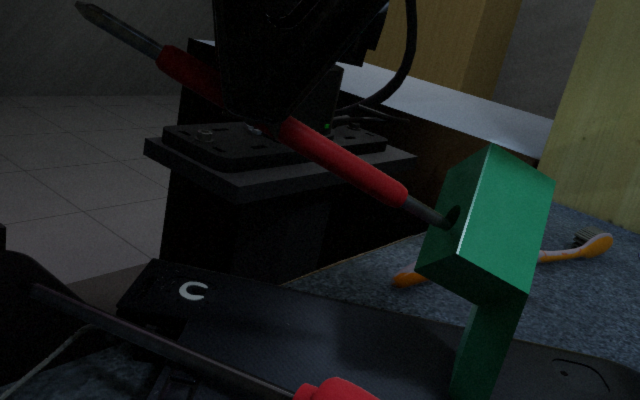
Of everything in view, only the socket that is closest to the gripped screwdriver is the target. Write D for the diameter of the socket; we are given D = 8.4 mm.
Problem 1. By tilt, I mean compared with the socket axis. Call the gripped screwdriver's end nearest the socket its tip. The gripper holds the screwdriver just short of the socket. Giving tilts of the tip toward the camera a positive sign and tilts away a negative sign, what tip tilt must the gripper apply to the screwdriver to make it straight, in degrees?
+9.8°

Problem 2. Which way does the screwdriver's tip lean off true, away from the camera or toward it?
Away

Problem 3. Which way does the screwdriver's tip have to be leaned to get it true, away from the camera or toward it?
Toward

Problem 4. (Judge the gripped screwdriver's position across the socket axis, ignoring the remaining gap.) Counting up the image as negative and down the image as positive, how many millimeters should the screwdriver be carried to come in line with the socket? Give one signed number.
-2.4 mm

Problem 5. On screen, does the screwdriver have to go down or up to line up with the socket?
Up

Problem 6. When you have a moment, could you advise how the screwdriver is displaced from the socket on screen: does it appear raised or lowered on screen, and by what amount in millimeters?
Lowered, 2.4 mm

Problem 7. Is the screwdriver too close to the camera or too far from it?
Too close
